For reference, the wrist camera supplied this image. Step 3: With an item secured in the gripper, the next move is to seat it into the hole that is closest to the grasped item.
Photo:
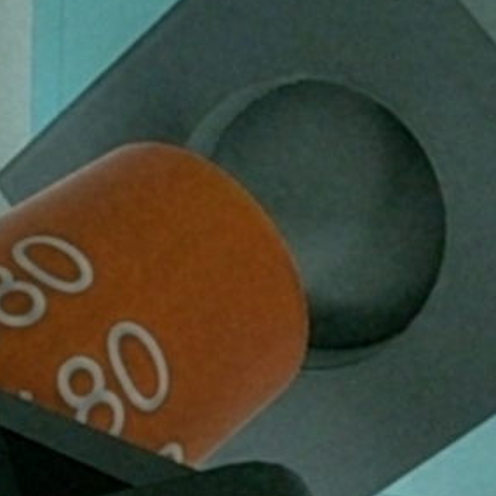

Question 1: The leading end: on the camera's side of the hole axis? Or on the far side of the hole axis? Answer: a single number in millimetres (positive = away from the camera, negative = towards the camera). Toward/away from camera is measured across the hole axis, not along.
11

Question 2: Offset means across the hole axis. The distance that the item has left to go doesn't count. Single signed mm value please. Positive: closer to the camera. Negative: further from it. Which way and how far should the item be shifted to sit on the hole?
11

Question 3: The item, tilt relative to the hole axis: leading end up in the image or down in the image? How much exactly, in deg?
Up, 12 degrees

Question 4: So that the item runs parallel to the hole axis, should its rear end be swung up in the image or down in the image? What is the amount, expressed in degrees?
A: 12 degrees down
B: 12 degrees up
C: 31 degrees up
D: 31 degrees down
B

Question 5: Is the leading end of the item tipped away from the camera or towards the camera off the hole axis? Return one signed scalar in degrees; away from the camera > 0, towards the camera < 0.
-24

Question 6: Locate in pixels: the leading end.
x=188, y=276

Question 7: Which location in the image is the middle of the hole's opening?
x=299, y=224

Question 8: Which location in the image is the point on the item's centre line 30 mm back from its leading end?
x=55, y=370

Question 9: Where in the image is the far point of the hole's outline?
x=175, y=269

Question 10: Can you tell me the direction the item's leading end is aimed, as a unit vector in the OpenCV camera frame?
[0.65, -0.40, 0.64]

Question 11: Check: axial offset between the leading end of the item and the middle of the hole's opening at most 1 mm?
No

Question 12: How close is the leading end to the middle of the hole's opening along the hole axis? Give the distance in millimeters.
28 mm

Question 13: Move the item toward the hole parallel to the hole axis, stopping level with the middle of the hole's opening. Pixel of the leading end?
x=250, y=253

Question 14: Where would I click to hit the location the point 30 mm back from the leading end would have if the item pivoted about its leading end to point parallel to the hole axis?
x=100, y=308

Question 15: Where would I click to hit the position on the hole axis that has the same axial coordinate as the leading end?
x=242, y=244

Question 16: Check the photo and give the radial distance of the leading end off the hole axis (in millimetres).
11 mm

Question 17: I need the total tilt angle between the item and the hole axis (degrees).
27 degrees
